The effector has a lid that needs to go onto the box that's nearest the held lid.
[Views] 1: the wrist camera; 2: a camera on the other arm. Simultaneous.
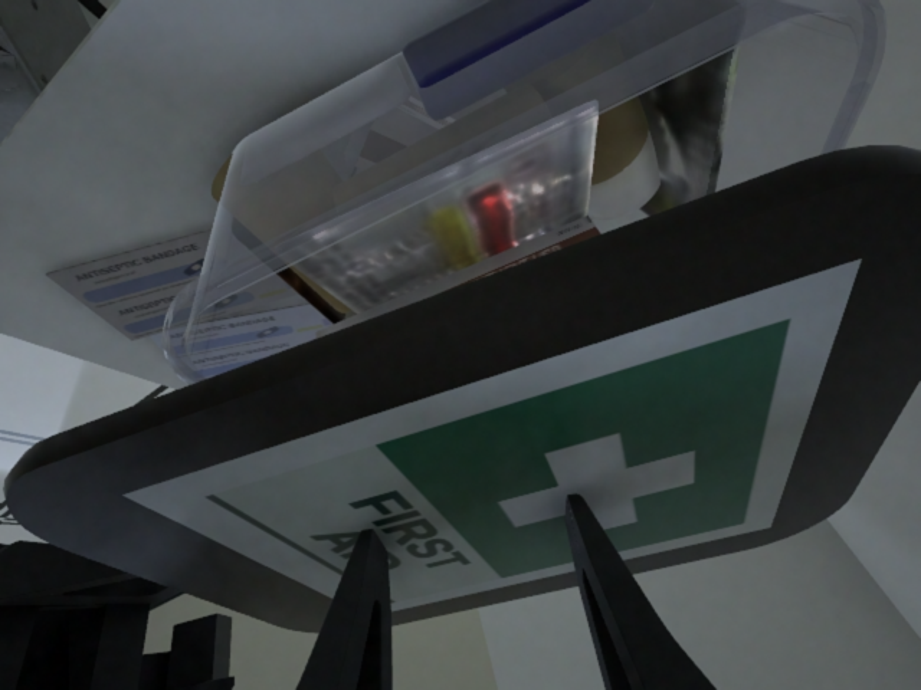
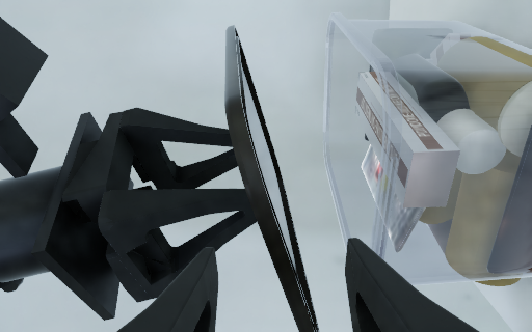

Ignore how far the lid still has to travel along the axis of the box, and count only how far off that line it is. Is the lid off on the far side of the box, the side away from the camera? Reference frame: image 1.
Yes
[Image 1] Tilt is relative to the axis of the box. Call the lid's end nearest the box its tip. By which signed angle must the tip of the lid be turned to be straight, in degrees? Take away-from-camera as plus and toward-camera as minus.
-13°
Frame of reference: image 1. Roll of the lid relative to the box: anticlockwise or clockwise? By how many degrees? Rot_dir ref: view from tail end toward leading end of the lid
1° clockwise
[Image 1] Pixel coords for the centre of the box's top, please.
(530, 331)
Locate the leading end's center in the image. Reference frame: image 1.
(487, 499)
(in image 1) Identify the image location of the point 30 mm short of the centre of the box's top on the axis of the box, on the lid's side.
(569, 412)
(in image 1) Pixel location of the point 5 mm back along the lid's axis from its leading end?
(489, 517)
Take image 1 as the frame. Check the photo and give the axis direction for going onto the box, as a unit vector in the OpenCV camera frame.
[-0.26, -0.77, 0.58]
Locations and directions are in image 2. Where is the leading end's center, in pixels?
(271, 160)
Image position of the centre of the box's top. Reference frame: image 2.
(341, 134)
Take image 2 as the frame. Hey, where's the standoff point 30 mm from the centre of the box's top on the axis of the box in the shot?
(293, 136)
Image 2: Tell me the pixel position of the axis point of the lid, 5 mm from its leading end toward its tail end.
(263, 162)
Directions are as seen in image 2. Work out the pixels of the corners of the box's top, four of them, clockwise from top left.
(326, 6), (394, 79), (362, 324), (321, 154)
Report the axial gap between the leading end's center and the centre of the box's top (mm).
44.2
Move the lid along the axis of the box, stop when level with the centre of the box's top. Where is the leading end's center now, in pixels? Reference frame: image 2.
(349, 157)
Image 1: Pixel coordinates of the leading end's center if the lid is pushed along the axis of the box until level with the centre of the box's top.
(447, 365)
